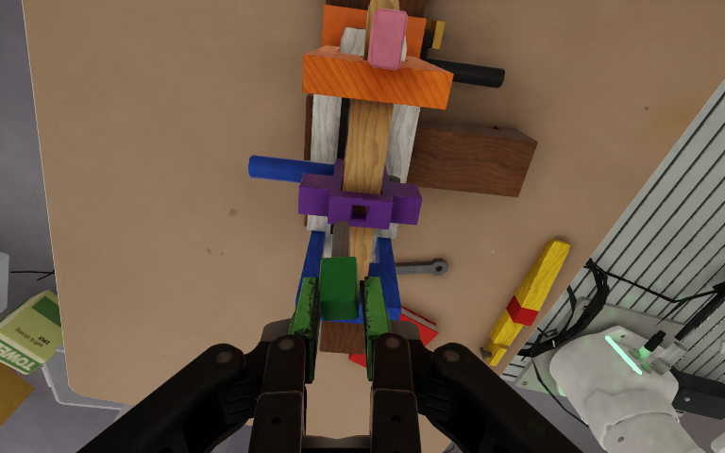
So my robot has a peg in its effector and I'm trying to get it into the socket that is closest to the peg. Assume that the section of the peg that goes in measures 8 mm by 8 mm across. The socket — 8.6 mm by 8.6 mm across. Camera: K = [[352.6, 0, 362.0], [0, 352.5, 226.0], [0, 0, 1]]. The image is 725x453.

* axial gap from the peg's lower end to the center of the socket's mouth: 18.8 mm
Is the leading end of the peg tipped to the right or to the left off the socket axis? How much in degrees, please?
left, 1 degree
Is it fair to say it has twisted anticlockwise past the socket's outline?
Yes
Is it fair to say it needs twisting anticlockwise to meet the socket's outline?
No
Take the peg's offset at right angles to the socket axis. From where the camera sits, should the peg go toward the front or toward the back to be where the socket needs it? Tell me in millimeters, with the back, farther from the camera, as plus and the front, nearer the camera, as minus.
+2.7 mm
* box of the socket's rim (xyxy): [350, 205, 369, 221]
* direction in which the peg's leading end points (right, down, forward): [-0.01, -0.70, 0.72]
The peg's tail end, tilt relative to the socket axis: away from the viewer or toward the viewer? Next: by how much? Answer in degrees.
away, 15 degrees
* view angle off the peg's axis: 44 degrees
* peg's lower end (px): (342, 224)
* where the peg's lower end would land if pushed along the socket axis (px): (343, 208)
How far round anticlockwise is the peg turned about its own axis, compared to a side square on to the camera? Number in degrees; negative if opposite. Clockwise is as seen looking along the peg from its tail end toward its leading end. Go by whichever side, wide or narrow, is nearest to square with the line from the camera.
8
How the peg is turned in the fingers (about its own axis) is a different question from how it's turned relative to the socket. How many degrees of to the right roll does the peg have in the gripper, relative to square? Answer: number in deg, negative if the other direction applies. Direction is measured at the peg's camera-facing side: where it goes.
-7
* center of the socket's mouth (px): (359, 213)
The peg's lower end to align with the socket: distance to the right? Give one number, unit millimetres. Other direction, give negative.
9.2
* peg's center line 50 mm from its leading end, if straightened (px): (337, 285)
